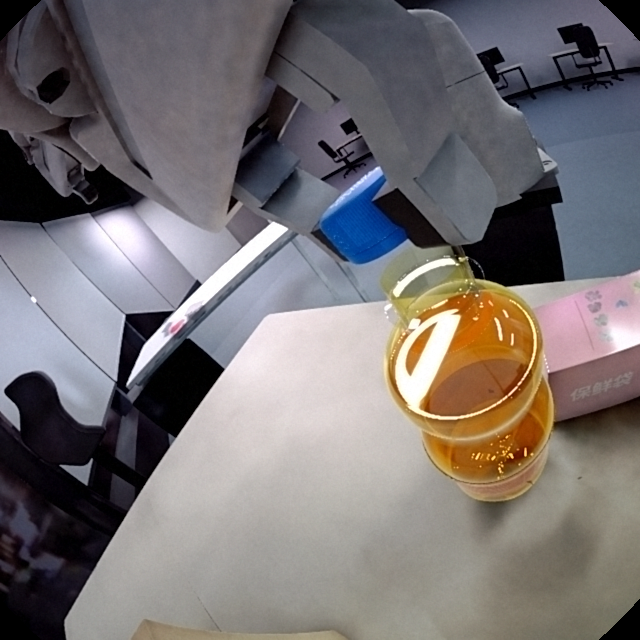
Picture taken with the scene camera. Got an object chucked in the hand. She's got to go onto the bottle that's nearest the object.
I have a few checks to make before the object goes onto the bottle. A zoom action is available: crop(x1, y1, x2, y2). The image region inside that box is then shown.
crop(270, 140, 500, 370)
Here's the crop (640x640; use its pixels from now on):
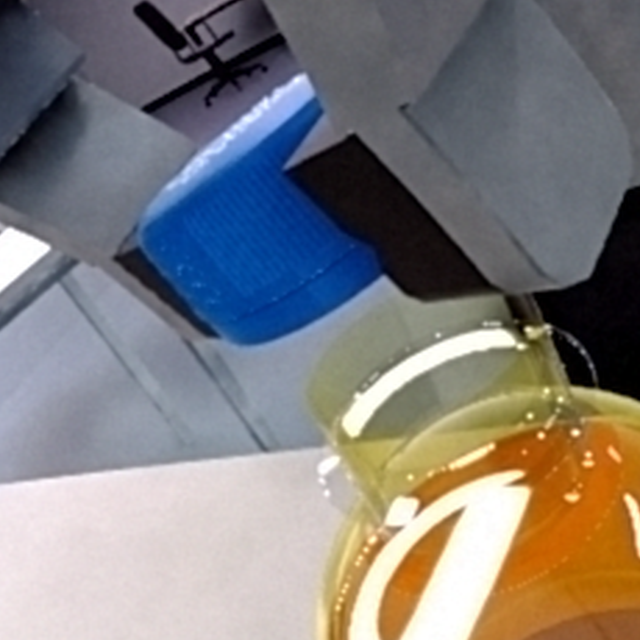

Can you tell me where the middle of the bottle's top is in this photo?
(440,391)

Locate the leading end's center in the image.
(339,251)

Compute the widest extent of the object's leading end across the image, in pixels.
289

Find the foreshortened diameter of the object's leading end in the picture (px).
83

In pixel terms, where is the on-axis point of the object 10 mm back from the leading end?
(273,170)

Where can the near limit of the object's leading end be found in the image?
(361,296)

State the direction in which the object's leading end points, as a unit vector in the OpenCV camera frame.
[0.67, 0.66, 0.34]

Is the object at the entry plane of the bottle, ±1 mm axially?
no

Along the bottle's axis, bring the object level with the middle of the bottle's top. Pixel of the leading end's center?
(418,390)

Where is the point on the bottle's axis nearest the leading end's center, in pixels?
(362,248)

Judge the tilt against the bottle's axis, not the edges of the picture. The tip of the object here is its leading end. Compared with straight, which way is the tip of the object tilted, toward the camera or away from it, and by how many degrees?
Toward the camera, 5°

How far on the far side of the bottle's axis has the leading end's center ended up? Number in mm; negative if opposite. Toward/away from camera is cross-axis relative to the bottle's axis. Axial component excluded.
2.2

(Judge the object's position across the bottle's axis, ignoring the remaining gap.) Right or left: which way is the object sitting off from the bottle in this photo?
left

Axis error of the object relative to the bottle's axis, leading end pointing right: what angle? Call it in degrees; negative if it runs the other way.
8

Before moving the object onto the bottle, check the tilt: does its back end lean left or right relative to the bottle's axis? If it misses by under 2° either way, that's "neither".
left
